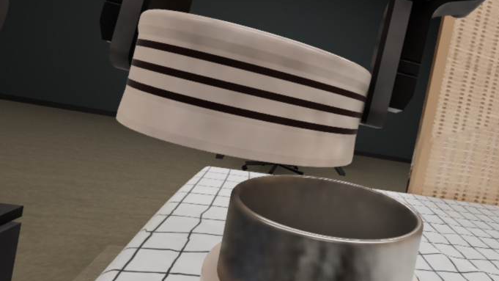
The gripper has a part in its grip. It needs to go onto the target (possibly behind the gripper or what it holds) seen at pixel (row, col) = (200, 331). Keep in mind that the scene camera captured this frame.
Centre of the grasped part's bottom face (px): (246, 137)
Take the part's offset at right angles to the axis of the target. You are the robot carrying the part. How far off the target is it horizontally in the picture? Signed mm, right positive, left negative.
-27.2 mm
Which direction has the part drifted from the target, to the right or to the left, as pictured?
It has drifted to the left.
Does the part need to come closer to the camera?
Yes.
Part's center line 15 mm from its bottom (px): (258, 87)
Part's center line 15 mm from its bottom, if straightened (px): (256, 87)
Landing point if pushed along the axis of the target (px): (238, 181)
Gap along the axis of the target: 13.2 mm
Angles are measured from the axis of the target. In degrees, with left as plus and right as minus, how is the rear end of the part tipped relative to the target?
-2°
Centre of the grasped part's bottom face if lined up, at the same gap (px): (339, 156)
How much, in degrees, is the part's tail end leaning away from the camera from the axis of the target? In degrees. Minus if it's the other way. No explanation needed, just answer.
1
